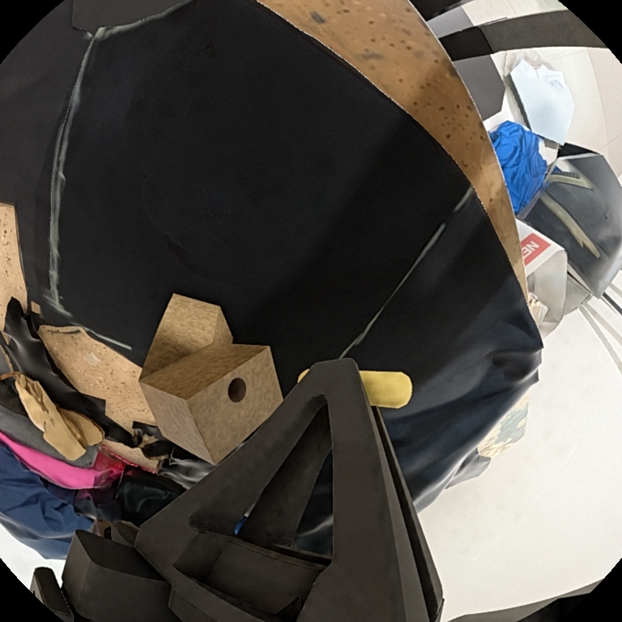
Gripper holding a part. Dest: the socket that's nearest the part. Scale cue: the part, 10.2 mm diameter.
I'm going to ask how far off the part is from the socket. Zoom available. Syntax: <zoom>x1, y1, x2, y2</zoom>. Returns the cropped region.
<zoom>140, 220, 420, 500</zoom>
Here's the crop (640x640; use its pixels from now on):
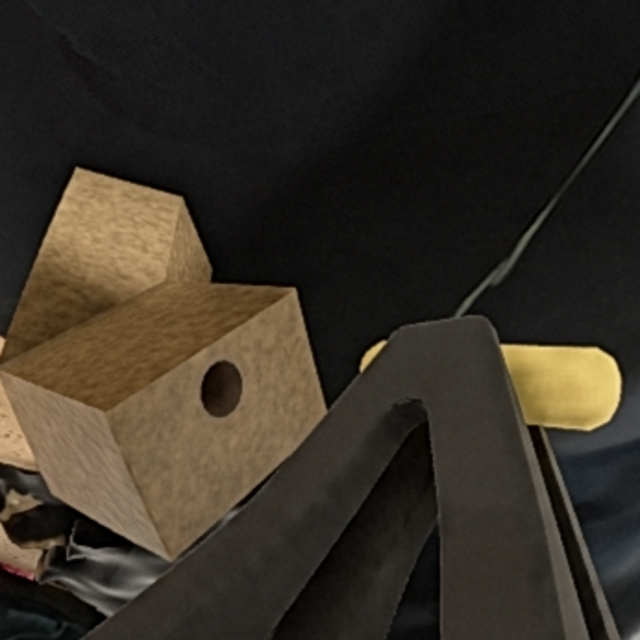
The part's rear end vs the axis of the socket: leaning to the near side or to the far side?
Near side
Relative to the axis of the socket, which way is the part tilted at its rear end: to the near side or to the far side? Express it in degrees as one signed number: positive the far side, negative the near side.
-7.3
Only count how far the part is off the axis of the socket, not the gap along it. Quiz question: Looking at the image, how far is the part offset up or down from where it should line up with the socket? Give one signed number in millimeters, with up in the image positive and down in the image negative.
+7.5 mm
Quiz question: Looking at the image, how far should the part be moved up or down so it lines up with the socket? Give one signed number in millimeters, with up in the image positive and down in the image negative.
-7.5 mm
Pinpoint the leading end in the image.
[371, 369]
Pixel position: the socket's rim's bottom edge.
[217, 418]
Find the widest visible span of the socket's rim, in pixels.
58 px
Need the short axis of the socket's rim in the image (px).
41 px
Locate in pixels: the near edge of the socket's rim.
[200, 385]
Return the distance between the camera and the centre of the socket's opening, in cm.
12.0 cm
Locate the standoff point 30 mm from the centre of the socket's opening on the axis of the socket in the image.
[353, 414]
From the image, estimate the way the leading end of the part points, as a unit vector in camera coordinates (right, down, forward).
[-0.79, 0.07, 0.61]
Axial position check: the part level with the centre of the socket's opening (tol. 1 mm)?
No
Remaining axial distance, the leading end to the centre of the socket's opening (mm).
32.5 mm
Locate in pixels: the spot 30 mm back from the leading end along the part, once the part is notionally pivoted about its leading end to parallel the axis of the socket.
[558, 386]
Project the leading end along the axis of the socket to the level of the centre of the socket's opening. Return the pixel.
[226, 350]
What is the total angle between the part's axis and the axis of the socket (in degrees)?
7.3°
